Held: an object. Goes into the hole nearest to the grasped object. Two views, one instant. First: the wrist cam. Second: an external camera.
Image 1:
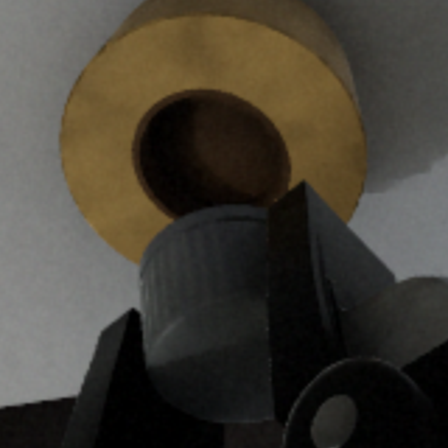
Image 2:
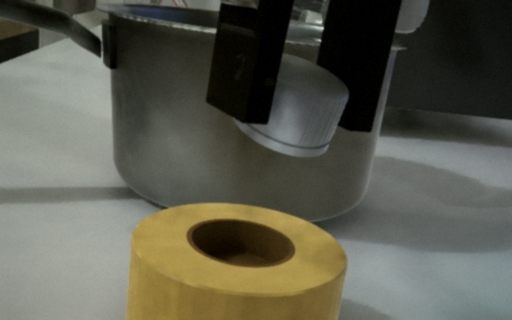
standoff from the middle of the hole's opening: 35 mm
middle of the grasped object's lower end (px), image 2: [280, 127]
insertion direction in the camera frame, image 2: [-0.12, 0.95, 0.27]

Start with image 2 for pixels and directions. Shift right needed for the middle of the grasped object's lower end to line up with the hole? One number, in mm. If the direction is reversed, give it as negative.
-7

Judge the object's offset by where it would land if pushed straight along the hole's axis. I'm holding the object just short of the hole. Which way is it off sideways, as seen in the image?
Right.
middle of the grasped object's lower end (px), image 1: [230, 274]
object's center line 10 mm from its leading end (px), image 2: [292, 94]
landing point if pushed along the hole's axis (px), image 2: [263, 245]
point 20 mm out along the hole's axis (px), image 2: [249, 175]

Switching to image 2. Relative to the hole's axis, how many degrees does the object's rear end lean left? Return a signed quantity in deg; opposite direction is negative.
-11.4

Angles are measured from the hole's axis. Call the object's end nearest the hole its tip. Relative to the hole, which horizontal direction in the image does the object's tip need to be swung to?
Right

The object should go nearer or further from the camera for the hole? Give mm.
Further, 1 mm.
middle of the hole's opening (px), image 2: [240, 241]
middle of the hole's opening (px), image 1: [211, 165]
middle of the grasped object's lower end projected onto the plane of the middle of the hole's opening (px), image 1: [245, 167]
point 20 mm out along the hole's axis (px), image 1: [198, 218]
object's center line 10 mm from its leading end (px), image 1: [241, 327]

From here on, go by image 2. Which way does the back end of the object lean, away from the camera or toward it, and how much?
Toward the camera, 12.9 degrees.
